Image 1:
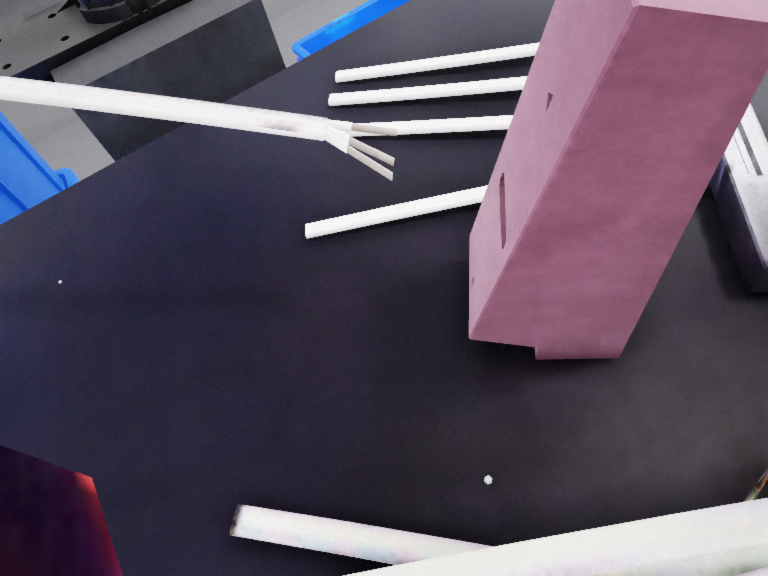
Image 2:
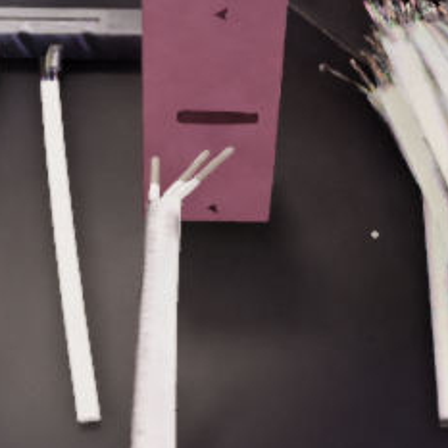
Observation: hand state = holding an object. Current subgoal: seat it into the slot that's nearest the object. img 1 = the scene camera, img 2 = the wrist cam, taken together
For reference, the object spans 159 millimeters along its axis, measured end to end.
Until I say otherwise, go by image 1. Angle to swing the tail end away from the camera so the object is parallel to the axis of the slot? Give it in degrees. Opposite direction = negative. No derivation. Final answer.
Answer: 1

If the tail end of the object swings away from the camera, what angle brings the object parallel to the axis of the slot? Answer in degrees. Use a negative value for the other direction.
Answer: 1

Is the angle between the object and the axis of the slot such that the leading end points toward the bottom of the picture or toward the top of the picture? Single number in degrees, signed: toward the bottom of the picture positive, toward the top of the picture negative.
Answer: -1
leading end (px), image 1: (394, 153)
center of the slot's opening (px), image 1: (502, 209)
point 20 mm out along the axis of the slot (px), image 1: (429, 200)
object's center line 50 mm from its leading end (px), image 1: (206, 131)
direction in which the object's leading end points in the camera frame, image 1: [0.99, 0.11, 0.02]
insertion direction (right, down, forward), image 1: [0.99, 0.12, 0.02]
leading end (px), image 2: (192, 154)
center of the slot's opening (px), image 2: (217, 117)
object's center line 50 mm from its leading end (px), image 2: (195, 277)
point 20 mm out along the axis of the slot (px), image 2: (219, 155)
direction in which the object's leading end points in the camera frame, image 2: [0.00, -0.52, 0.85]
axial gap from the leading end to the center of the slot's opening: 31.0 mm
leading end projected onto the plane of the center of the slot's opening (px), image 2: (193, 96)
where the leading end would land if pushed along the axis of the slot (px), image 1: (509, 168)
